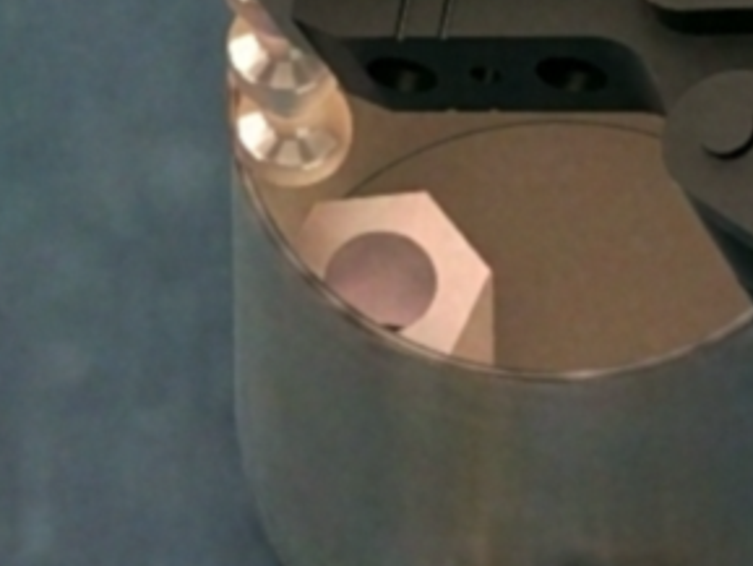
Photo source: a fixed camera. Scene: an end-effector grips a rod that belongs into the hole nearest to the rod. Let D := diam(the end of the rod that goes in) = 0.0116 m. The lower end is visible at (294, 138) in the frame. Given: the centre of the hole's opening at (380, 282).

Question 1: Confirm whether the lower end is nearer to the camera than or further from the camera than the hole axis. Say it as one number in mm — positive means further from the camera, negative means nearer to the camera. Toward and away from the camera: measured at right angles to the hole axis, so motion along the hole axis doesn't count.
-4.9
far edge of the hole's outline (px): (376, 230)
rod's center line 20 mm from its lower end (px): (286, 42)
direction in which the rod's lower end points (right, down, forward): [0.04, 0.45, 0.89]
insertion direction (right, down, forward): [0.05, 0.45, 0.89]
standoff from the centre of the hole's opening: 44.3 mm
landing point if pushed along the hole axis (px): (311, 328)
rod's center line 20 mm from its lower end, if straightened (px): (285, 42)
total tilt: 0.3°
